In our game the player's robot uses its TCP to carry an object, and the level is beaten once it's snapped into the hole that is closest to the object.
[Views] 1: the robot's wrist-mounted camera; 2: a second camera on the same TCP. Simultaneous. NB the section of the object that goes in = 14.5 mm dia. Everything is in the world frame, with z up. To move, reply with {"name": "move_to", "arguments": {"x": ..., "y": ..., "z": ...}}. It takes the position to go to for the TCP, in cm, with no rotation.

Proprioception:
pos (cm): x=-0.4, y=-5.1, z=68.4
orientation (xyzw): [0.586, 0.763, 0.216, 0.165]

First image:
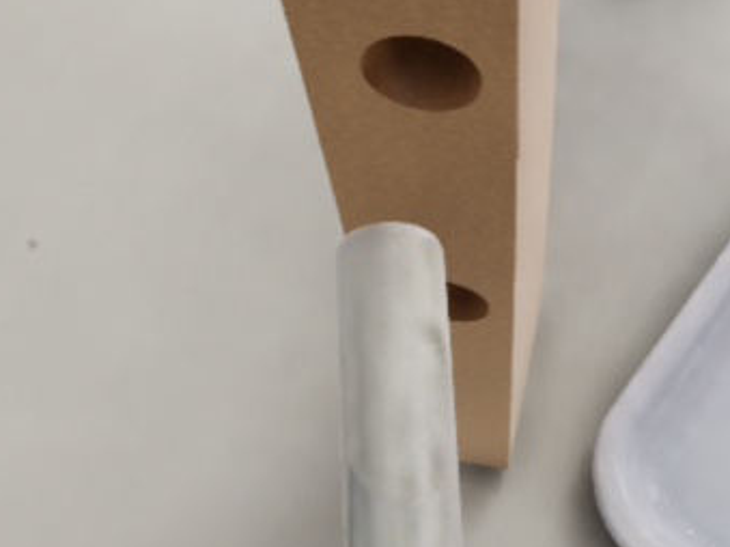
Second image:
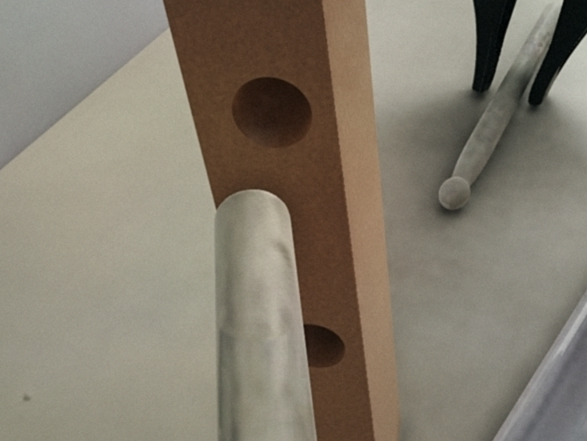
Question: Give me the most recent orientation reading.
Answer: [0.586, 0.763, 0.216, 0.165]
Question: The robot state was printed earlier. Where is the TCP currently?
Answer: x=-0.4, y=-5.1, z=68.4
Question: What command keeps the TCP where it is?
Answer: {"name": "move_to", "arguments": {"x": -0.4, "y": -5.1, "z": 68.4}}
